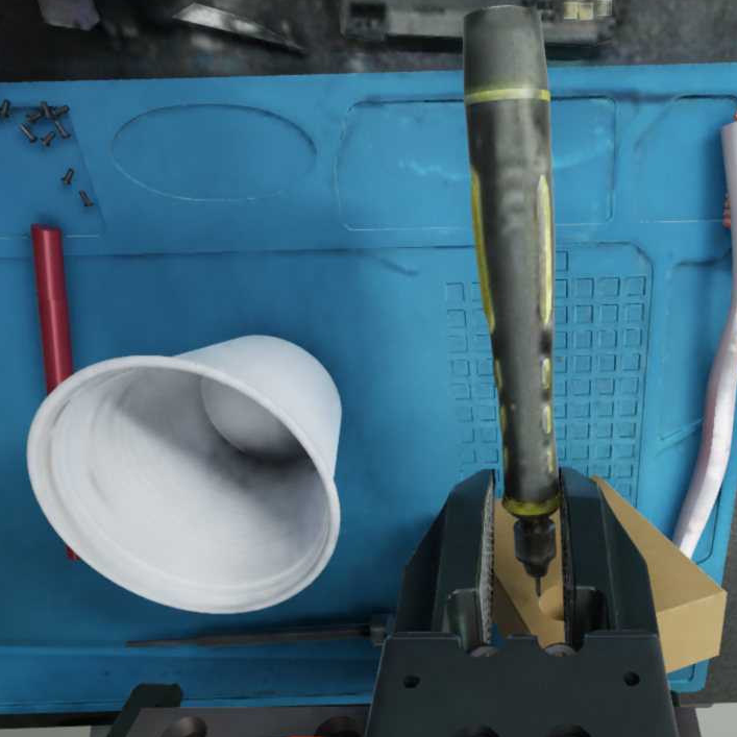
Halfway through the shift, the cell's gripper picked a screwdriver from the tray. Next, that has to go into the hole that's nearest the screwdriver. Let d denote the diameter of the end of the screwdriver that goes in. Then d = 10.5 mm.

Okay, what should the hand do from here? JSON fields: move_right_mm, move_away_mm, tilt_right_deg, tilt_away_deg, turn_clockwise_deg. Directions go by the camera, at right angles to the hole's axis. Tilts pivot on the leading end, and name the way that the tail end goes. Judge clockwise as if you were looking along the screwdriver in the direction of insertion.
{"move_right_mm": 7.7, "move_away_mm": 0.4, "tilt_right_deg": 0, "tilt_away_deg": -5, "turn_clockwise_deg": 0}
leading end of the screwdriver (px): (538, 596)
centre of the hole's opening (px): (568, 601)
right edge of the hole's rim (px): (597, 600)
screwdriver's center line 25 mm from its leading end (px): (533, 511)
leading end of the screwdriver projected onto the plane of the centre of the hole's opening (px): (539, 604)
